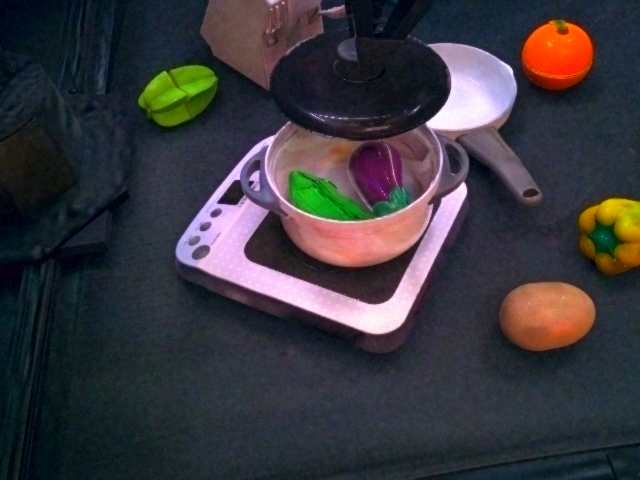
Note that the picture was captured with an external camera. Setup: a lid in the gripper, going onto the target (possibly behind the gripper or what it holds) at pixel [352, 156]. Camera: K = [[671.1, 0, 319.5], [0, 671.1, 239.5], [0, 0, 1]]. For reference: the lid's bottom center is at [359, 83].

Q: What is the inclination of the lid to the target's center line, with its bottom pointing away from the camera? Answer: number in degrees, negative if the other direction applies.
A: -1
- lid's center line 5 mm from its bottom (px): [359, 76]
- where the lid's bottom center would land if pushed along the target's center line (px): [361, 126]

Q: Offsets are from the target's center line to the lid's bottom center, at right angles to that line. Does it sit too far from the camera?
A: Yes.

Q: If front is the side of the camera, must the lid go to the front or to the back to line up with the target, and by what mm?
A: To the front, 29.1 mm.

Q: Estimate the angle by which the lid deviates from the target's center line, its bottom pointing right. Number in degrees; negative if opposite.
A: -2

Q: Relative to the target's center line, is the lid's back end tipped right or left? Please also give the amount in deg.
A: right, 2 deg
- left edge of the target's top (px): [264, 160]
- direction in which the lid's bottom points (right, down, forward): [0.05, 0.66, 0.75]
